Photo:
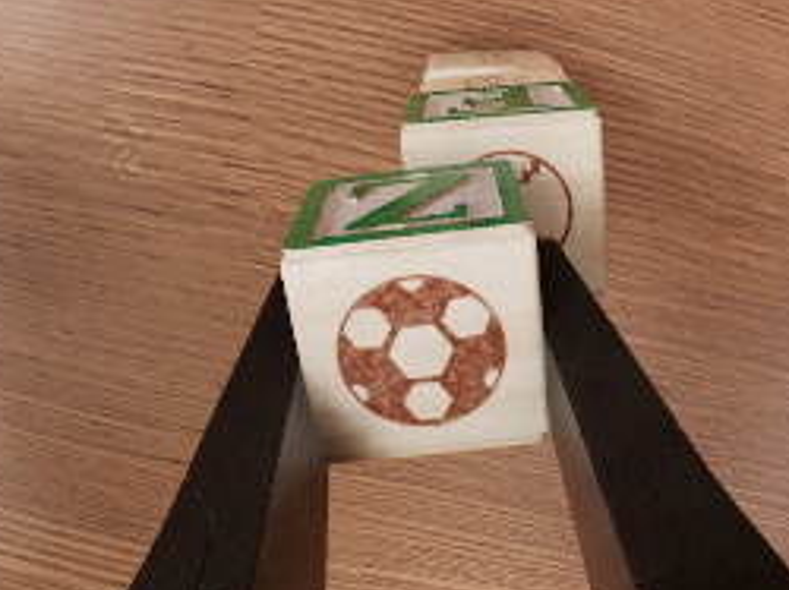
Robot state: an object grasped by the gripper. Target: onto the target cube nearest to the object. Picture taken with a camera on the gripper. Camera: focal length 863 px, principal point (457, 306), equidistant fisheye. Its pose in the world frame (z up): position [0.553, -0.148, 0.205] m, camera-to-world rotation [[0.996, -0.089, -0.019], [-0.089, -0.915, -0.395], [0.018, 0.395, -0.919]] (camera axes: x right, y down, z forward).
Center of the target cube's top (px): (508, 213)
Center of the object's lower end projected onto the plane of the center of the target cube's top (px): (423, 260)
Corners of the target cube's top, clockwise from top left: (397, 124), (603, 107), (609, 297), (419, 314)
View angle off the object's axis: 21 degrees
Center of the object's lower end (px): (423, 262)
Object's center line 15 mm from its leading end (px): (422, 303)

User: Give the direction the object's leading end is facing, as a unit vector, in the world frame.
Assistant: [-0.01, 0.02, -1.00]

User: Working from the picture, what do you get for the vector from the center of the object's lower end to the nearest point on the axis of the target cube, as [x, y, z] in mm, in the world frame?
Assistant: [13.3, 6.2, 0.0]
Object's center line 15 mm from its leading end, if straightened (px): (421, 301)

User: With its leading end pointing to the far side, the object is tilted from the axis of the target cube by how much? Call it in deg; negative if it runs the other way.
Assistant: -1

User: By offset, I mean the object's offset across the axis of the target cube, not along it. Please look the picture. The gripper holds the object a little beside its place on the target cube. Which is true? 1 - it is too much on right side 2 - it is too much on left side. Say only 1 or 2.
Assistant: 2

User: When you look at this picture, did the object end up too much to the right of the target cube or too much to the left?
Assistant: left

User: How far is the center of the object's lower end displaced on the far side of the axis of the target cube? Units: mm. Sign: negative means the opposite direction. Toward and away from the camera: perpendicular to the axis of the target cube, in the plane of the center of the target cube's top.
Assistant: 6.3

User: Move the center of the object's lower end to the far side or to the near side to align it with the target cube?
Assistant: Near side

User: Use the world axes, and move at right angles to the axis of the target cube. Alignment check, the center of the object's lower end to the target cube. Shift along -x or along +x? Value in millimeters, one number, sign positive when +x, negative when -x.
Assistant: 13.3
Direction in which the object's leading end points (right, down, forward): [-0.02, -0.41, 0.91]

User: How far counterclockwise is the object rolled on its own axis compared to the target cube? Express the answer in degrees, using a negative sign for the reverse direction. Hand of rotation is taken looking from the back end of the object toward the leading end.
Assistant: 1
